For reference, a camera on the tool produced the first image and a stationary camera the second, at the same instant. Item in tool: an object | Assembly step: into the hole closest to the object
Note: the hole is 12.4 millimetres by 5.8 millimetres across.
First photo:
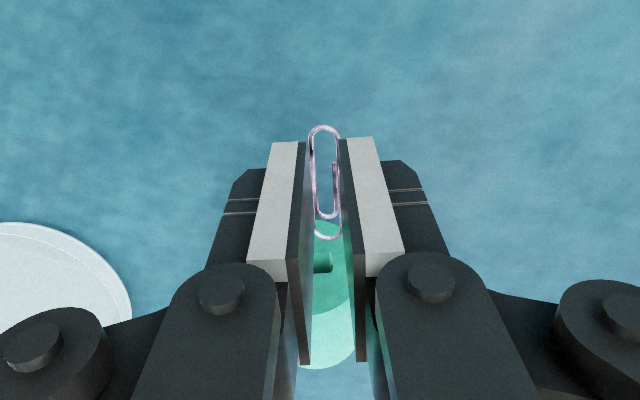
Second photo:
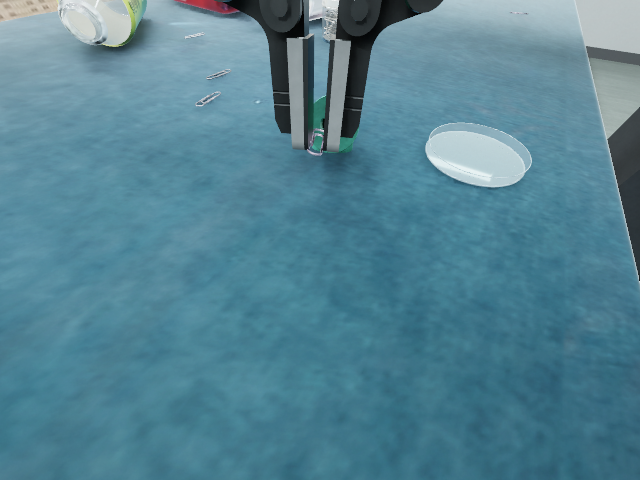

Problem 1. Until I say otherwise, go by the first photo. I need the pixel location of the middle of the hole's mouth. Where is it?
(307, 263)
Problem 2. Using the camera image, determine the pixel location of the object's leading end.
(328, 240)
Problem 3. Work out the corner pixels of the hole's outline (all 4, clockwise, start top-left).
(281, 255), (332, 251), (333, 272), (281, 275)
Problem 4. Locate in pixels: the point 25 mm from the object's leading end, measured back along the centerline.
(322, 142)
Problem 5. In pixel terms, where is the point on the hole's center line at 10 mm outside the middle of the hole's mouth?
(303, 239)
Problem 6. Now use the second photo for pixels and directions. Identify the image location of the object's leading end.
(320, 129)
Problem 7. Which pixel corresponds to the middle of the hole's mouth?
(332, 125)
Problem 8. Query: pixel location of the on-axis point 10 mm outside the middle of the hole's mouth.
(332, 126)
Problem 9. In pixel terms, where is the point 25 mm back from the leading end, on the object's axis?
(316, 150)
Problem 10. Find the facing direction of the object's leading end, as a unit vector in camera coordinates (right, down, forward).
[0.08, -0.68, 0.73]
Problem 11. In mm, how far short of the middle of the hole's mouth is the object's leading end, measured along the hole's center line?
6.3 mm
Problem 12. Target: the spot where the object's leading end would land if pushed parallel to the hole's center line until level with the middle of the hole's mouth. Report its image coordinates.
(321, 128)
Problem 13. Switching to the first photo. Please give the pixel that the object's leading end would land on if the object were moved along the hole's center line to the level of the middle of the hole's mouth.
(329, 255)
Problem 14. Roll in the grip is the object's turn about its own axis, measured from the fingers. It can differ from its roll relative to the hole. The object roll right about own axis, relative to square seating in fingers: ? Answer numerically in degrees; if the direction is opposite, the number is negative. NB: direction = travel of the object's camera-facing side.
-12.1
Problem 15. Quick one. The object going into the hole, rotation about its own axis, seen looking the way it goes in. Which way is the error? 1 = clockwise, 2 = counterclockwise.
1
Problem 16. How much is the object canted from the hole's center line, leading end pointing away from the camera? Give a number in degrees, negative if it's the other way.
-15.5
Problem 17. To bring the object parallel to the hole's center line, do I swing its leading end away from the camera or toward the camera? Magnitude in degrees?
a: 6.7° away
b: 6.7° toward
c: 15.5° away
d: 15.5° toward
c
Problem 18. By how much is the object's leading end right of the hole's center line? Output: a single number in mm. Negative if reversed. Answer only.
+5.6
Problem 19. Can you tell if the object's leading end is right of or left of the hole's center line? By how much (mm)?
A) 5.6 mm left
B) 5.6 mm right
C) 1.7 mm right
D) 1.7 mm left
B
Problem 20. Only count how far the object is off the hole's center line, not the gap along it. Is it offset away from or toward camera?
Away
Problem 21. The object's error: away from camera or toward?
Away from the camera.
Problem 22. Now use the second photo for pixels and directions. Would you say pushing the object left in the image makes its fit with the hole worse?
Yes
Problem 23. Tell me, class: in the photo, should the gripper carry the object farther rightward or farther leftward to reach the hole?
It should carry it farther rightward.
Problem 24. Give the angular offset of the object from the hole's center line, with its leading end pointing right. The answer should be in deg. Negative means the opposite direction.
+1.0
